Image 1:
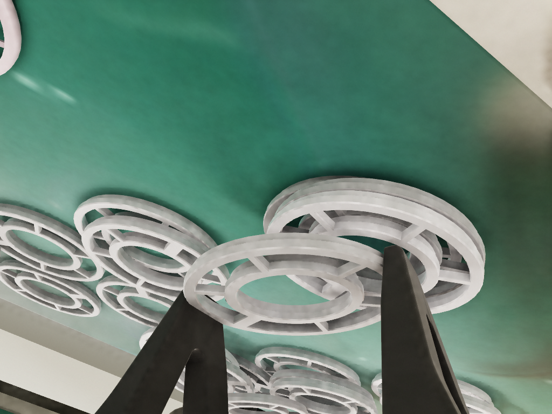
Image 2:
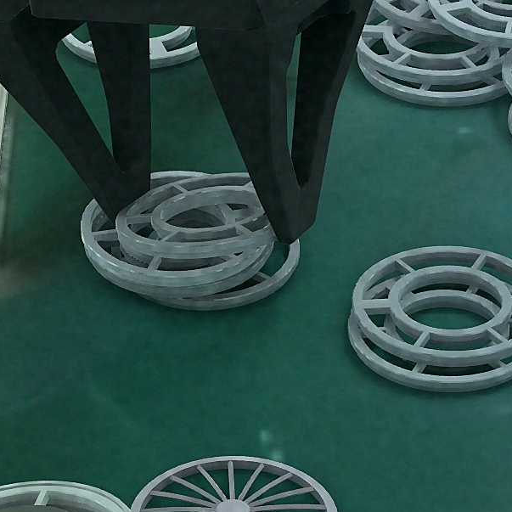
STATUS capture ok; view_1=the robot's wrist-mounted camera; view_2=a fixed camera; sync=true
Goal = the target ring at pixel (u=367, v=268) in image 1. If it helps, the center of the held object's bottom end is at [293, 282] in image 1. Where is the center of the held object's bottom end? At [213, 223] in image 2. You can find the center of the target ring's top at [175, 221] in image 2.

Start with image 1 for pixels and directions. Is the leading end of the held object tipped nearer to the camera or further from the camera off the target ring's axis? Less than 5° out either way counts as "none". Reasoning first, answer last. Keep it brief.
Leading end at [293, 282]
10 mm back along its center line: [293, 322]
If it were straight, that would be at [283, 320]
The difference has a component of 0.1 px further from the camera
At about 1.55 px/mm, that's 0.1 / 1.55 = 0.1 mm
Its back end leans asin(0.1 / 10) = 1° that way, so its leading end points nearer to the camera
=> none
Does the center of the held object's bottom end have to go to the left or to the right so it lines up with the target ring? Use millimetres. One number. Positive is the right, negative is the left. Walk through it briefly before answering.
Leading end at [293, 282], target ring at [367, 268]
Gap along the axis ≈ 7.7 mm
Pushed straight on, it lands at [301, 255]
Its miss has a component of 67.8 px to the left
Scale that way ≈ 4.07 px/mm
Offset = 67.8 / 4.07 = 16.7 mm
=> 16.7
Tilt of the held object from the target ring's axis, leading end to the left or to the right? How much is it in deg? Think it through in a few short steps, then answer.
Leading end at [293, 282]
10 mm back along its center line: [293, 322]
If it were straight, that would be at [283, 320]
The difference has a component of 10.0 px to the right
At about 4.29 px/mm, that's 10.0 / 4.29 = 2.3 mm
Its back end leans asin(2.3 / 10) = 13° that way, so its leading end points to the left
=> 13° left
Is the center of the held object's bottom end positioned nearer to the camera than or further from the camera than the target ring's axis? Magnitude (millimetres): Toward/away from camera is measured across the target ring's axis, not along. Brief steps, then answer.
Image 1: leading end at [293, 282], target ring at [367, 268]
Image 2: leading end at [213, 223], target ring at [175, 221]
Let g be the gap along the axis, d the offset away from image 1's camera, and s the offset to the right in image 1
s ≈ -16.7 mm
In image 1 it looks 7.1 mm out along the axis: 0.88 g + 0.47 d + 0.03 s = 7.1
In image 2 it looks 10.2 mm across the axis (right is positive): 0.85 d - 0.52 s = 10.2
Solving: g = 7.7 mm, d = 1.8 mm
=> 1.8 mm further
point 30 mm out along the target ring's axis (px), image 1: [344, 390]
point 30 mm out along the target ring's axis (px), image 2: [173, 128]
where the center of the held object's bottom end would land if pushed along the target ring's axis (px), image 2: [214, 247]
